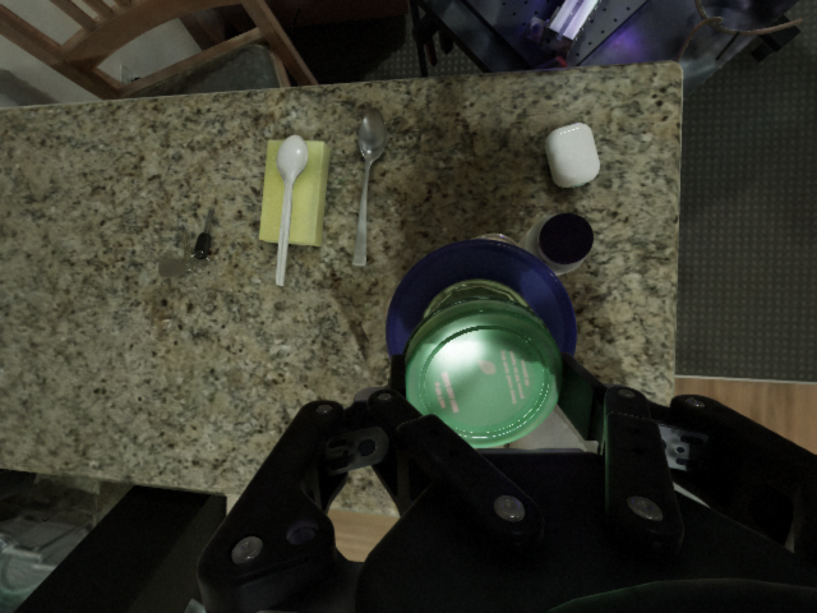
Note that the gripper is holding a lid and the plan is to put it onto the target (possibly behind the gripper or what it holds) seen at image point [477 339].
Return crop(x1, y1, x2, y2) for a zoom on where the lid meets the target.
crop(300, 190, 620, 510)
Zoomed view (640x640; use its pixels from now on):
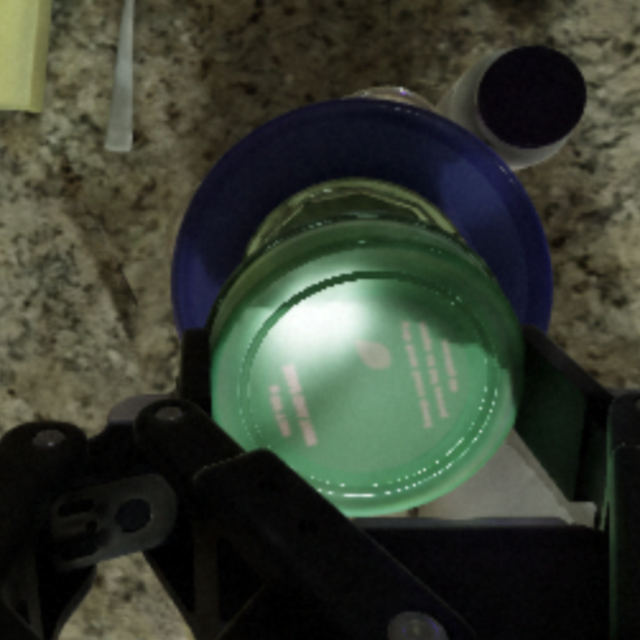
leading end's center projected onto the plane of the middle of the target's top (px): (349, 336)
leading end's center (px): (355, 356)
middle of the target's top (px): (354, 298)
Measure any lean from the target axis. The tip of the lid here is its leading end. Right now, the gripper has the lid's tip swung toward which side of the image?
Left
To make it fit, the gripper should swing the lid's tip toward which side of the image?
Right
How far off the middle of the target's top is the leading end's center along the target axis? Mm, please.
Hard to tell from nearly end-on: probably 27 to 48 mm. A side view would settle it.
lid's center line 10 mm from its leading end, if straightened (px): (357, 364)
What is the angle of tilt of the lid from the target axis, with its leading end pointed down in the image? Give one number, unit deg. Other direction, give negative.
-19.4
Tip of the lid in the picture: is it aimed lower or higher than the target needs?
higher
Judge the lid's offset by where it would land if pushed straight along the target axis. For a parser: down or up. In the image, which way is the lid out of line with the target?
down
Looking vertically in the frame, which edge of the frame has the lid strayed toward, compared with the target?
The bottom edge
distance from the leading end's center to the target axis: 10.7 mm
